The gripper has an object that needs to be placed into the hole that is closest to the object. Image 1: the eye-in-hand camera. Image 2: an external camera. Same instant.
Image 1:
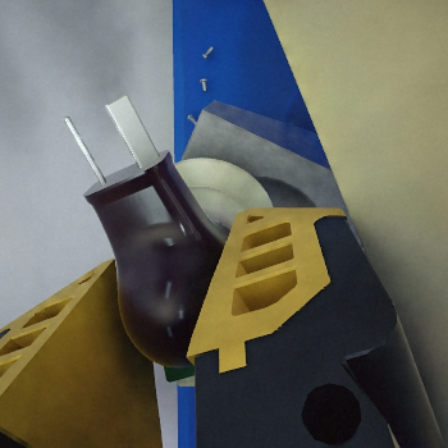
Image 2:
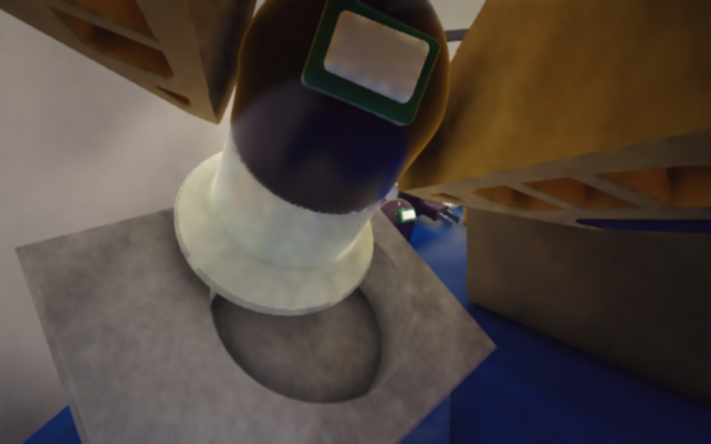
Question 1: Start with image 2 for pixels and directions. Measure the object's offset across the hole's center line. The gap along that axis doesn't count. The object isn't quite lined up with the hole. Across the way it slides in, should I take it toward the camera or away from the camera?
toward

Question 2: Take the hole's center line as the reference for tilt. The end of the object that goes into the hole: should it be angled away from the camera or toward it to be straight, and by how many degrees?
Toward the camera, 4°

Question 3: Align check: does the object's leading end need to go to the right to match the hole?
Yes

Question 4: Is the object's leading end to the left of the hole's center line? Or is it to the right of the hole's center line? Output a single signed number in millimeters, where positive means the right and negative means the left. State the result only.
-15.3

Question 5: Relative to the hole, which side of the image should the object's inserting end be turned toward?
Right
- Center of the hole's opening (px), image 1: (256, 242)
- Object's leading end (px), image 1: (205, 224)
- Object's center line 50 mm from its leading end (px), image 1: (181, 317)
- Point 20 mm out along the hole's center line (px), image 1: (251, 270)
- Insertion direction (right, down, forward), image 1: [0.20, -0.33, 0.92]
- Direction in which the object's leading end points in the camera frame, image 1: [0.12, -0.38, 0.92]
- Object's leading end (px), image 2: (282, 222)
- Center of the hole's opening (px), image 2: (320, 292)
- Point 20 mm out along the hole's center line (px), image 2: (347, 244)
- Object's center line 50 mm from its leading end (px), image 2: (364, 43)
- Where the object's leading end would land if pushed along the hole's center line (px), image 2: (278, 233)
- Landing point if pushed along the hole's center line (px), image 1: (207, 219)

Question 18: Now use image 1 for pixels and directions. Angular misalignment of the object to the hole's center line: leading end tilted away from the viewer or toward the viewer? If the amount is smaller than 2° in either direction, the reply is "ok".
ok
